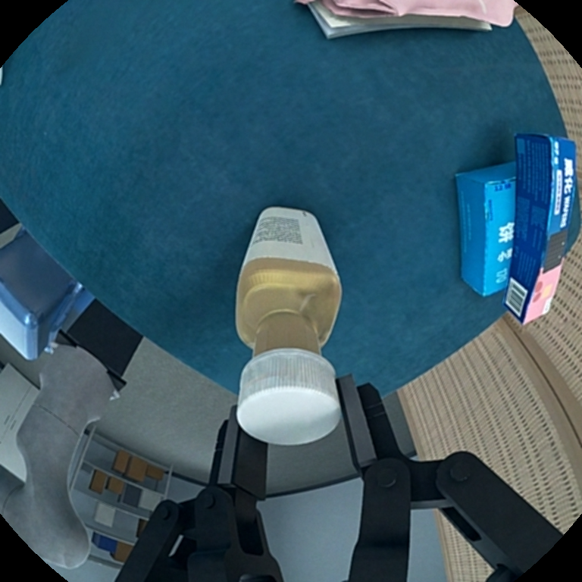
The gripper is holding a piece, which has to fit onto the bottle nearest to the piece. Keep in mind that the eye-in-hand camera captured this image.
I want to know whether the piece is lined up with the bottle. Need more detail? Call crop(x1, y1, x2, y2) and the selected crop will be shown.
crop(220, 310, 380, 470)
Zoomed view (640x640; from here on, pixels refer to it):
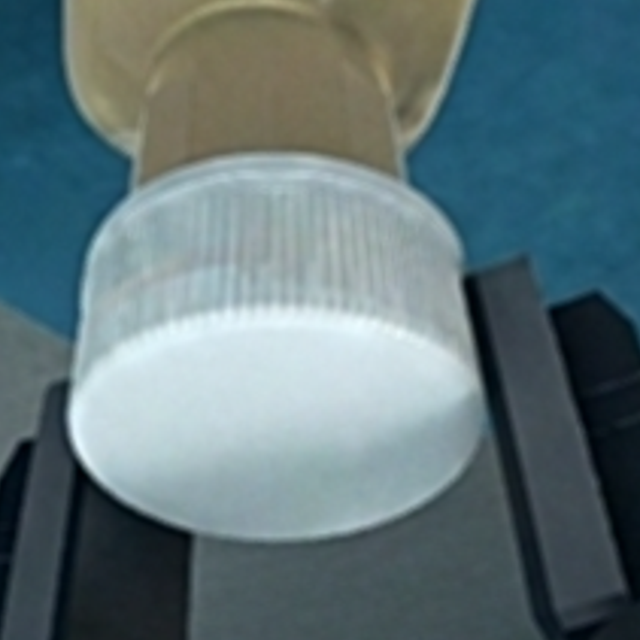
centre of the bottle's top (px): x=270, y=242
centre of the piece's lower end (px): x=275, y=296
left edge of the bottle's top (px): x=124, y=243
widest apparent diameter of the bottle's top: 287 px
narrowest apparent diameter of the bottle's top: 179 px
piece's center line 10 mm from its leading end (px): x=276, y=374
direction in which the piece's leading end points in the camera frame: [-0.02, -0.44, 0.90]
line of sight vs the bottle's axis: 51°
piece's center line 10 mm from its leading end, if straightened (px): x=277, y=381
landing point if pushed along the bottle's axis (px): x=273, y=207

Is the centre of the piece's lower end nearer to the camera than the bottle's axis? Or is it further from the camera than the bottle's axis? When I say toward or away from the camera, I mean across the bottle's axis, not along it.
nearer

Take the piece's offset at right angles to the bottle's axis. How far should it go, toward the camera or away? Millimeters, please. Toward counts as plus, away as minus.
-6.0 mm

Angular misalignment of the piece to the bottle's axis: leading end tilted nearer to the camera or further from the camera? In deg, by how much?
further, 7°

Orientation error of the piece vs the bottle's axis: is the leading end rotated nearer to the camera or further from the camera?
further

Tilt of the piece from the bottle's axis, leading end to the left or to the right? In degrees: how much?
0°
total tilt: 7°
